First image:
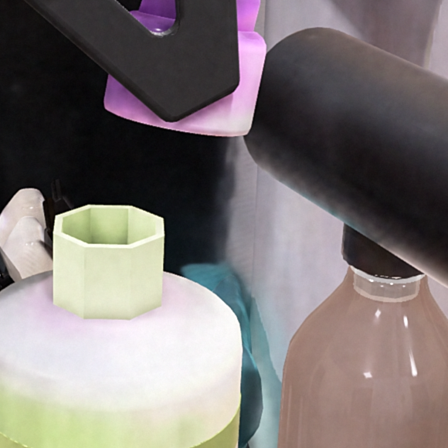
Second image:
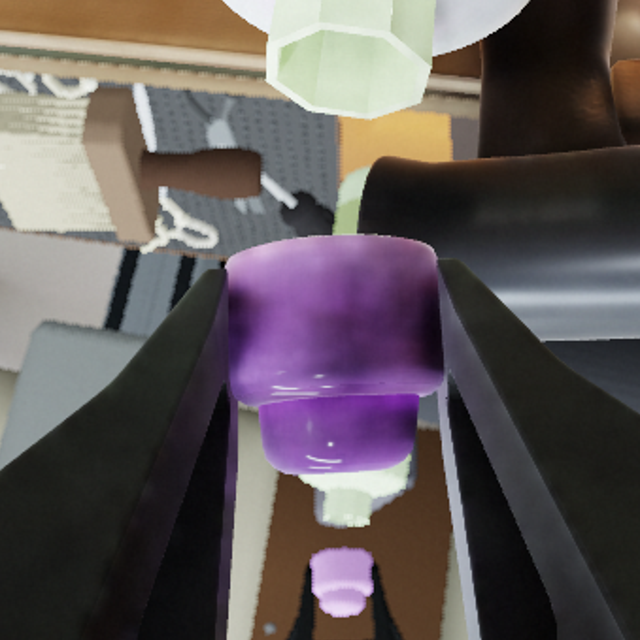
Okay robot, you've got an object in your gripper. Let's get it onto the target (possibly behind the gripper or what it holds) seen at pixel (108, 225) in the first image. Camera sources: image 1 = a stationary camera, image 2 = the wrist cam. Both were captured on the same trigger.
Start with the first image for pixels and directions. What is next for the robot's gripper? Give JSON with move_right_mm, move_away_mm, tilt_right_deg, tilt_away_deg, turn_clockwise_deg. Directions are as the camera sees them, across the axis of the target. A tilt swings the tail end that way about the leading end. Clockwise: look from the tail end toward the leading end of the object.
{"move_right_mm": -12.0, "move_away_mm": -1.7, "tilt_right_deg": -9, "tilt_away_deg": -12, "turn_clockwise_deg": 0}
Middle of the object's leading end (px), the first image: [175, 121]
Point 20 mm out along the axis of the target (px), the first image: [110, 125]
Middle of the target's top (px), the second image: [345, 74]
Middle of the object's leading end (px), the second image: [330, 258]
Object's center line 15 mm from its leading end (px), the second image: [336, 372]
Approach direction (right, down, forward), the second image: [0.14, -0.84, 0.53]
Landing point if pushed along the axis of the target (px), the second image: [348, 123]
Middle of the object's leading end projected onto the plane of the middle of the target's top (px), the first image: [171, 223]
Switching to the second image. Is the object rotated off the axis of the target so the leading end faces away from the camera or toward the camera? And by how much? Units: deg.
Toward, 9.6°
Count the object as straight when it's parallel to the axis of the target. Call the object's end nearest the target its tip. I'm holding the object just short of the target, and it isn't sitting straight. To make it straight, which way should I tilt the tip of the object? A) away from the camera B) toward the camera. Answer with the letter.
A
